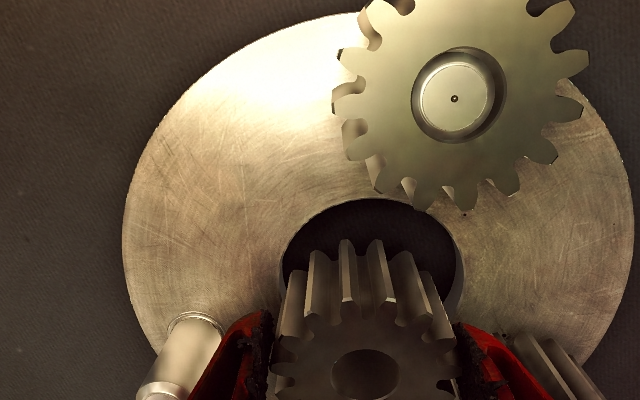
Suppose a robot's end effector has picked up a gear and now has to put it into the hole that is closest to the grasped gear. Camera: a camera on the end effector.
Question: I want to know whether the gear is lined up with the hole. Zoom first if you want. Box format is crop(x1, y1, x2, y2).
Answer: crop(200, 80, 520, 400)
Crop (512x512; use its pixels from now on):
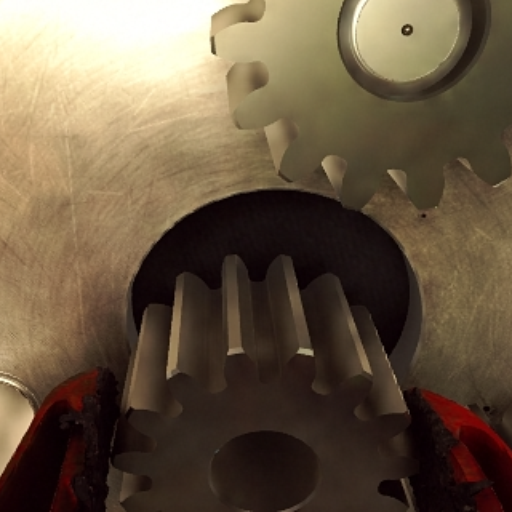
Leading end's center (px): (254, 359)
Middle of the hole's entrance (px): (272, 328)
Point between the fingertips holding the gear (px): (258, 415)
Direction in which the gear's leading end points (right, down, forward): [0.03, -0.39, 0.92]
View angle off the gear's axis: 38 deg
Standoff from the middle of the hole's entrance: 1 mm
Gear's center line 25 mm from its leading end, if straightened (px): (265, 469)
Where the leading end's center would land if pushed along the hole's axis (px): (253, 355)
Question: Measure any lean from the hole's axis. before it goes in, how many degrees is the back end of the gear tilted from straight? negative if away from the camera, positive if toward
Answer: -2°
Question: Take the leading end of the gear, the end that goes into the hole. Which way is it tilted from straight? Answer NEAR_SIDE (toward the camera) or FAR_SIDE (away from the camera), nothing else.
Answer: NEAR_SIDE
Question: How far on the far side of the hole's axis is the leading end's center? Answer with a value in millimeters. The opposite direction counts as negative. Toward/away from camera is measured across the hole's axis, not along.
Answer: +5
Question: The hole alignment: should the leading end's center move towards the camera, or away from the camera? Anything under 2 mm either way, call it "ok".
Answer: Towards
